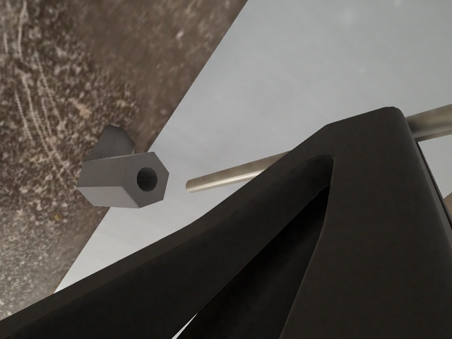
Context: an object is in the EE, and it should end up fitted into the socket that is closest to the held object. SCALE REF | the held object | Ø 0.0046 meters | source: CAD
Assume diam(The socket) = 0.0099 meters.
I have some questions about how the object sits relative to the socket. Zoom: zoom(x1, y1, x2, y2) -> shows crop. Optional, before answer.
zoom(70, 50, 270, 250)
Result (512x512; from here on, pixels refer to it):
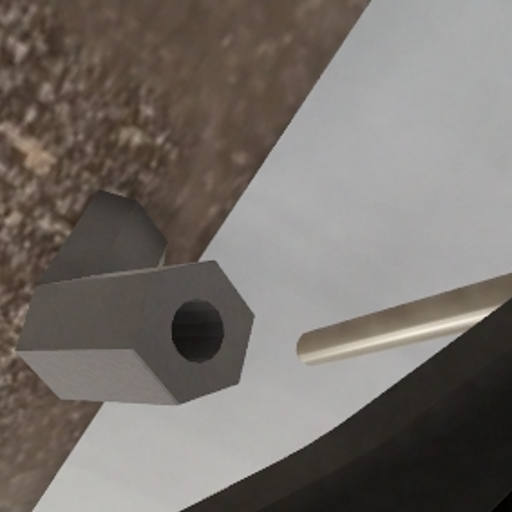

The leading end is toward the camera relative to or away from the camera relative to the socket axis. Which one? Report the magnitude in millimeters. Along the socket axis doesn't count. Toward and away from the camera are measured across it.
Toward, 2.7 mm

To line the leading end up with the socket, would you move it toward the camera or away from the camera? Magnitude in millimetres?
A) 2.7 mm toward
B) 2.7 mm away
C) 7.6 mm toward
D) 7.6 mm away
B

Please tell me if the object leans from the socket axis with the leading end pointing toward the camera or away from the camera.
Away

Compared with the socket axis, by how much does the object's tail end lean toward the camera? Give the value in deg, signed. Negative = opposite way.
+11

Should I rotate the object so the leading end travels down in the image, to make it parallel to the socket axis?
No

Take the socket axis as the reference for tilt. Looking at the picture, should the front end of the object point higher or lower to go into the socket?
higher

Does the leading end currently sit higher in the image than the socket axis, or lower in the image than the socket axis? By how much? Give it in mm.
Lower, 3.1 mm

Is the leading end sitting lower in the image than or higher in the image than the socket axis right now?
Lower
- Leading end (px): (307, 350)
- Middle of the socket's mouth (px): (198, 330)
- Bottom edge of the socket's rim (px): (198, 363)
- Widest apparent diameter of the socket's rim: 64 px
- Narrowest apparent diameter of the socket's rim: 52 px
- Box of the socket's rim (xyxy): [171, 299, 223, 362]
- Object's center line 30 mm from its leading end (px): (470, 307)
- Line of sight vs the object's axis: 34°
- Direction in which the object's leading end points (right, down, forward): [-0.64, 0.18, 0.75]
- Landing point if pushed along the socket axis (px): (183, 351)
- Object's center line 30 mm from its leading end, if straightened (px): (507, 347)
